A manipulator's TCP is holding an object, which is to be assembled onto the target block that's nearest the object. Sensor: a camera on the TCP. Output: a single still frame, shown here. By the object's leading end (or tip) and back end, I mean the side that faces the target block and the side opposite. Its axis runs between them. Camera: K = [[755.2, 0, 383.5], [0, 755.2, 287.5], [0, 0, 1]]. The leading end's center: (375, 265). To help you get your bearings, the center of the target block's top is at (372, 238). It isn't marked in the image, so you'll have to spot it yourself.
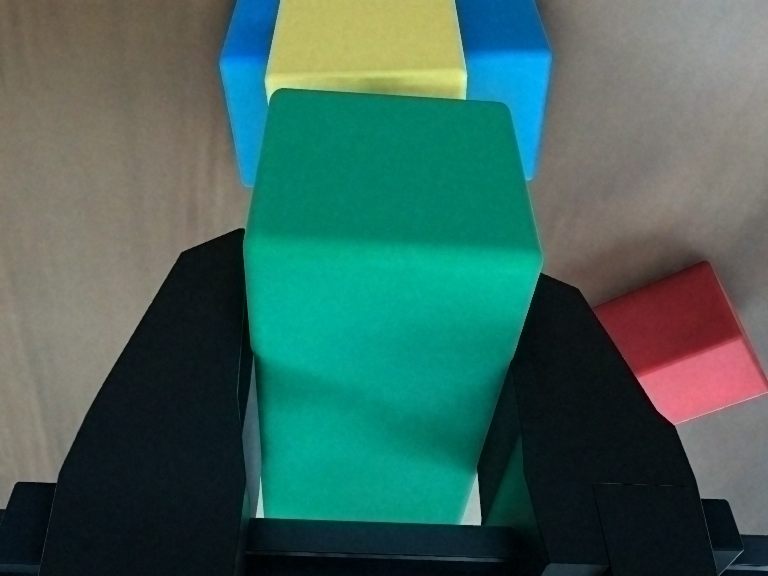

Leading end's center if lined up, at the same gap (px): (372, 291)
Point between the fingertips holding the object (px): (375, 319)
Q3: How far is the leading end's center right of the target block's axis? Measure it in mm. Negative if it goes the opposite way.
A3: 0.4
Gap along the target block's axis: 12.7 mm
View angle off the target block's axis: 41.4°
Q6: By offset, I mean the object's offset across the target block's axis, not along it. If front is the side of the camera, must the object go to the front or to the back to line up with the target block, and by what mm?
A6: To the back, 5.7 mm.
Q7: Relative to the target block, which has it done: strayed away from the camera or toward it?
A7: toward
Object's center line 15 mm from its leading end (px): (375, 341)
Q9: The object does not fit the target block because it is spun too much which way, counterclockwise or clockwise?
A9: clockwise
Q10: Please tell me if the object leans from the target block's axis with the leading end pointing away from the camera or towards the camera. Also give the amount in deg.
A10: 0.6° towards
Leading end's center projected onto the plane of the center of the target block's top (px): (375, 212)
